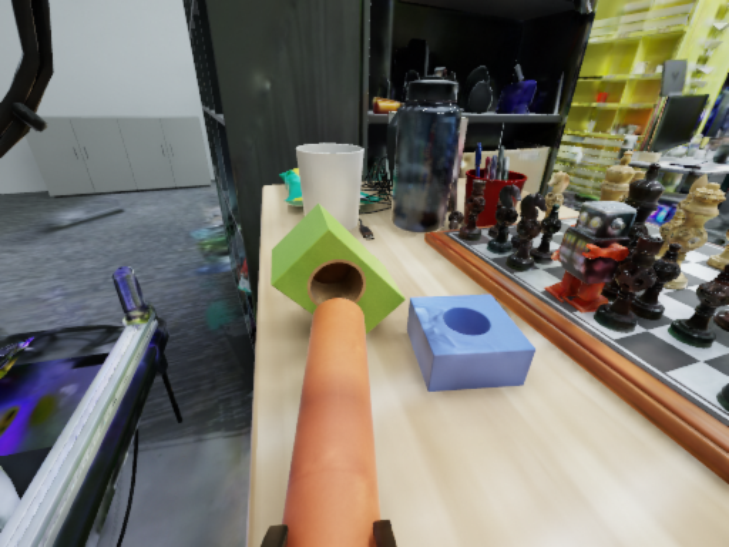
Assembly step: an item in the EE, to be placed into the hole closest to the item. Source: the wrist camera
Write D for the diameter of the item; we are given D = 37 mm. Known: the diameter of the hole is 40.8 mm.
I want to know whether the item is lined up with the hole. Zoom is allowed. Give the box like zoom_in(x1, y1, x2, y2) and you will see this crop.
zoom_in(250, 180, 520, 450)
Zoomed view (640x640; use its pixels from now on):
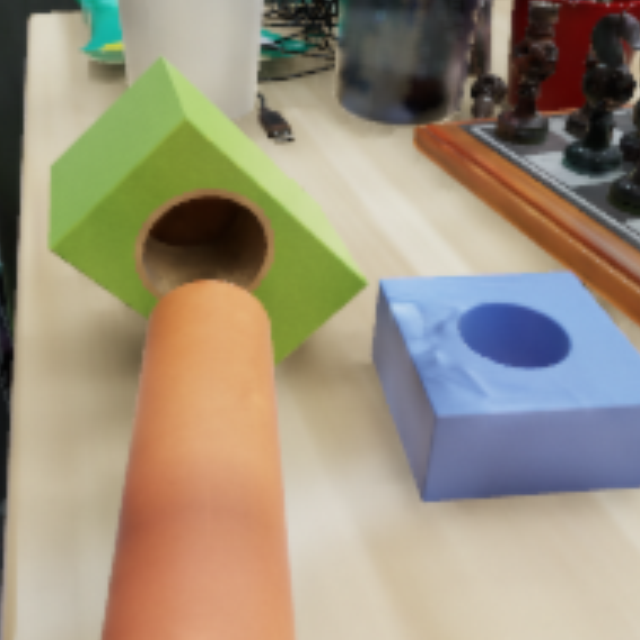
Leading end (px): (209, 331)

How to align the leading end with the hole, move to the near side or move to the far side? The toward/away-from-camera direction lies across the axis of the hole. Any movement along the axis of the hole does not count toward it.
Near side

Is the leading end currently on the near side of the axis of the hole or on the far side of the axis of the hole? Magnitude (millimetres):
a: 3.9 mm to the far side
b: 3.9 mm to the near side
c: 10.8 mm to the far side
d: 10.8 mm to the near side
c
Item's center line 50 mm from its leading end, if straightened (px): (242, 449)
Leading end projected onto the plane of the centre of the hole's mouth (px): (196, 284)
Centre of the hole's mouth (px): (205, 252)

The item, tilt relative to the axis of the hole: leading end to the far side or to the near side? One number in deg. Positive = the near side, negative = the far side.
-3

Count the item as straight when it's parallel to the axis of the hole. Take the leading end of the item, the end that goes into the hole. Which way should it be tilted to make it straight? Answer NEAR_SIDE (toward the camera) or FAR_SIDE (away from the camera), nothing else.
NEAR_SIDE

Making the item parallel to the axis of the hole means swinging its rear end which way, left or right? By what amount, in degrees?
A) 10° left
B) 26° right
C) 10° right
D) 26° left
C

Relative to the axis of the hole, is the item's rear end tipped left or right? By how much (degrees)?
Left, 10°
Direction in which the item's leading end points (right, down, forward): [-0.05, -0.47, 0.88]
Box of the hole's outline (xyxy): [142, 196, 266, 305]
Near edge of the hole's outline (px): (190, 199)
